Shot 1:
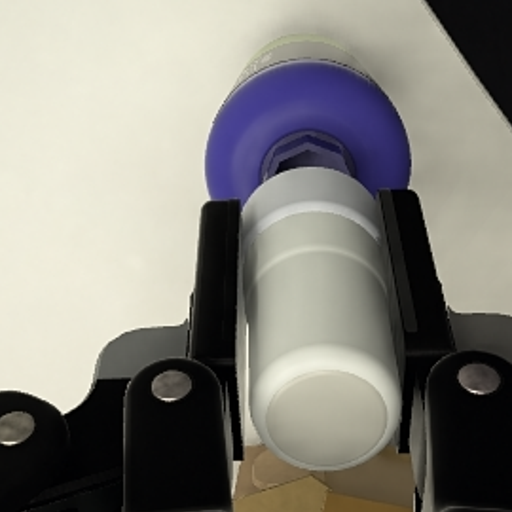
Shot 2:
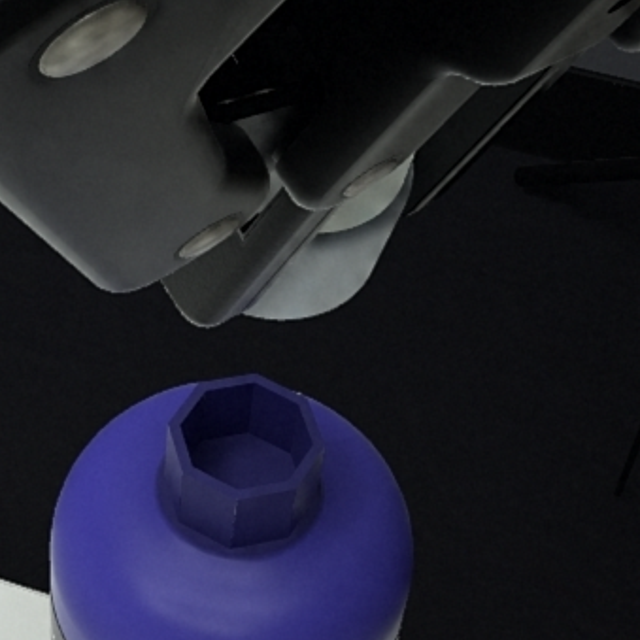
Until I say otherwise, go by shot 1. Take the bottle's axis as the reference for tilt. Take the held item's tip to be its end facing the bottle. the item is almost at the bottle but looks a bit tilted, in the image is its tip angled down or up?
its tip is angled up.

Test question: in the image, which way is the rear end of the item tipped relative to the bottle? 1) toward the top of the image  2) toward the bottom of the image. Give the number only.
2

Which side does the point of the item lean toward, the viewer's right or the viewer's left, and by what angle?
The viewer's left, 2°

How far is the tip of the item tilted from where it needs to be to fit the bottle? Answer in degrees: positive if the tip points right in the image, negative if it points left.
-2°

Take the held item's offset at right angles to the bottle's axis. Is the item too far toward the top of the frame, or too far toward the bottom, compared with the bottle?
Too far toward the top
